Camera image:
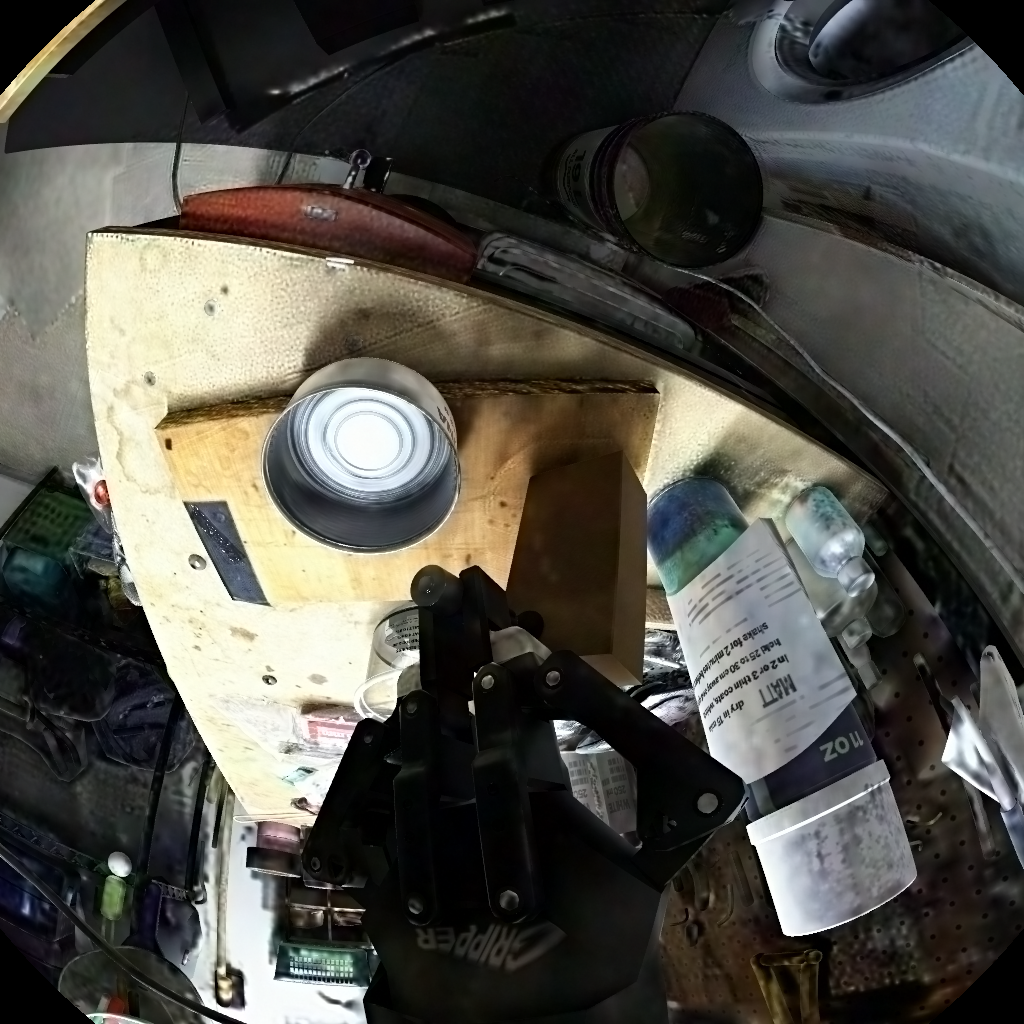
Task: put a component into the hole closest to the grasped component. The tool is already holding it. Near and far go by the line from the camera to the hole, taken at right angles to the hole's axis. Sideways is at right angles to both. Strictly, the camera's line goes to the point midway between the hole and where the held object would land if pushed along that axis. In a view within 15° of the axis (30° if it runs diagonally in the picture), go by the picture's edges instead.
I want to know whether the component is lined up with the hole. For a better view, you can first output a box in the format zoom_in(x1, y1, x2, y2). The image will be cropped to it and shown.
zoom_in(400, 500, 590, 690)
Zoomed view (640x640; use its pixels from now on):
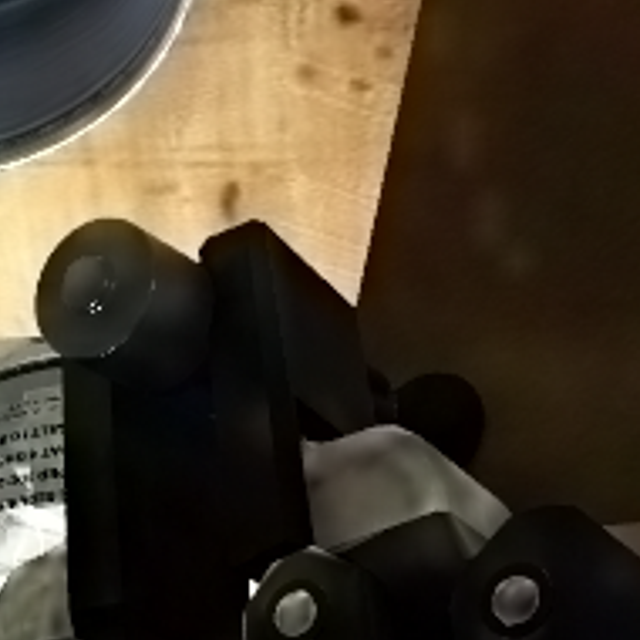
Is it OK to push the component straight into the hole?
No. Tilt the component's rear end 6° up in the image and 12° farther from the camera, pivoting on its leading end. Shift the component 4.1 mm up in the image and 6.0 mm closer to the camera. Then slide it straight in.
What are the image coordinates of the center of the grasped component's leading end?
[346, 419]
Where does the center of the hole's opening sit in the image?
[422, 435]
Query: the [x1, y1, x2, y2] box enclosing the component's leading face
[294, 362, 399, 477]
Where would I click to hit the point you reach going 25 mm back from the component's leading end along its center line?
[231, 360]
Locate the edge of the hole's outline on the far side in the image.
[381, 403]
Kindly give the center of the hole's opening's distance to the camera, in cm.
18.0 cm
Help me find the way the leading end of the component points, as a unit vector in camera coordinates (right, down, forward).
[0.46, 0.44, 0.77]
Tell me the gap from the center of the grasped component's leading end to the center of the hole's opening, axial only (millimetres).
5.3
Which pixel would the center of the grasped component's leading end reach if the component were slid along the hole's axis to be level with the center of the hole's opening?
[370, 438]
